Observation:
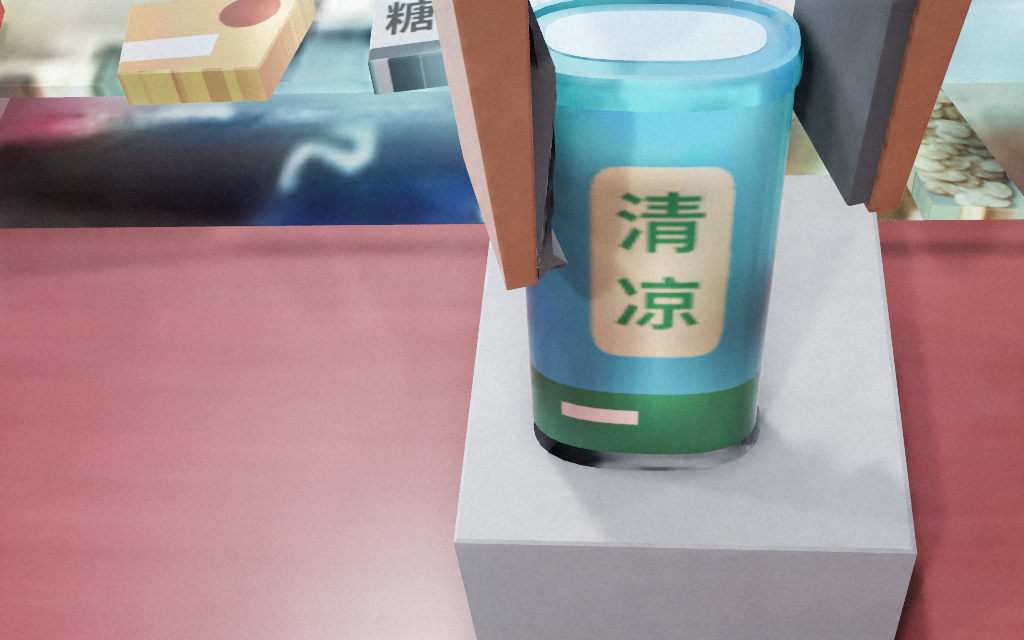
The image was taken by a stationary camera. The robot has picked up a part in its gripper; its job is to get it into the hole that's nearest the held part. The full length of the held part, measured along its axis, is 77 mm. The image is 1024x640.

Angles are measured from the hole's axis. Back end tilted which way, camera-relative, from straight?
Away from the camera.
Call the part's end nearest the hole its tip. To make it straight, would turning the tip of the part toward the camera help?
No
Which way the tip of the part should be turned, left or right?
It should be turned to the right.
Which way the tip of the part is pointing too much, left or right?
It points too much to the left.
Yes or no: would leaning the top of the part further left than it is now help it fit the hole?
yes
